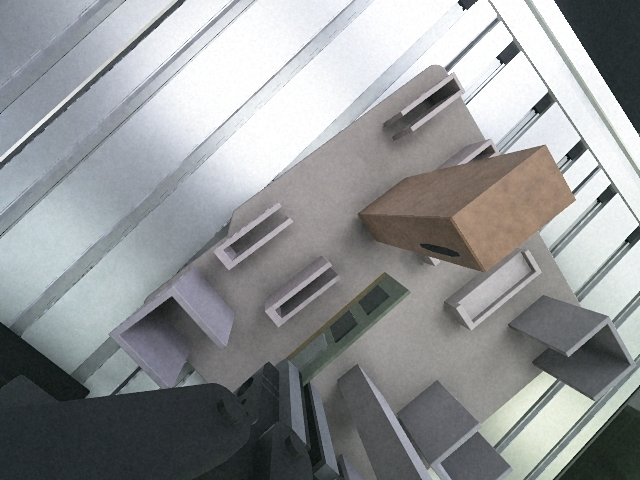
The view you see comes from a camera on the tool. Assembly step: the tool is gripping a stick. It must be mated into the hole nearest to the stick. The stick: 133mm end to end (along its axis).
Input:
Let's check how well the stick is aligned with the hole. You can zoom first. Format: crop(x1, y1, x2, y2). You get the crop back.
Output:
crop(230, 170, 480, 420)
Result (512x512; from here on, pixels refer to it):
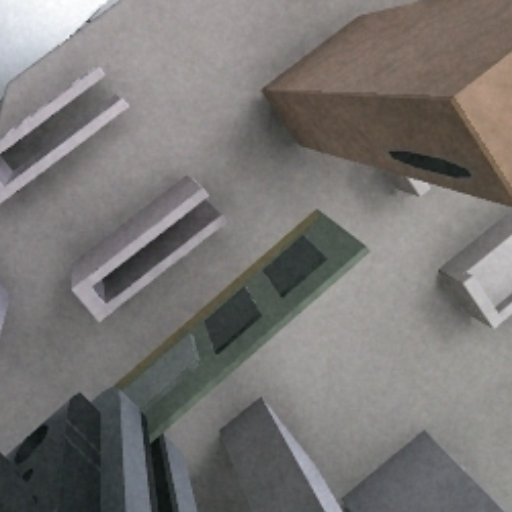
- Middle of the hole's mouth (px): (425, 162)
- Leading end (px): (341, 227)
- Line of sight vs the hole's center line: 71 degrees
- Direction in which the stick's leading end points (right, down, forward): [0.75, -0.66, -0.01]
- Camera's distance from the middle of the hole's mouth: 12.0 cm
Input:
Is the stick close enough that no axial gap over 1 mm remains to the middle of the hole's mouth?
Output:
No
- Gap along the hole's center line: 17.8 mm
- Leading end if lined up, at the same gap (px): (345, 225)
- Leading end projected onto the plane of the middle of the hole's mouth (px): (419, 166)
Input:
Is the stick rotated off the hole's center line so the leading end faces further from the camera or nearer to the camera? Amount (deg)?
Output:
6 degrees nearer
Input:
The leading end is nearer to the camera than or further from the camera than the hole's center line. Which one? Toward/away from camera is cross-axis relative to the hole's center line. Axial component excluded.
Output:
Further
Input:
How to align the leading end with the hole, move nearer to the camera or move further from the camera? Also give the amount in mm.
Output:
3.8 mm nearer
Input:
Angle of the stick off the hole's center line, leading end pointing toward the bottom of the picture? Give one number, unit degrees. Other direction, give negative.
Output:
-3
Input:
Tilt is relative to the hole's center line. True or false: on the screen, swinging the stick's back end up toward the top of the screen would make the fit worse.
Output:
False
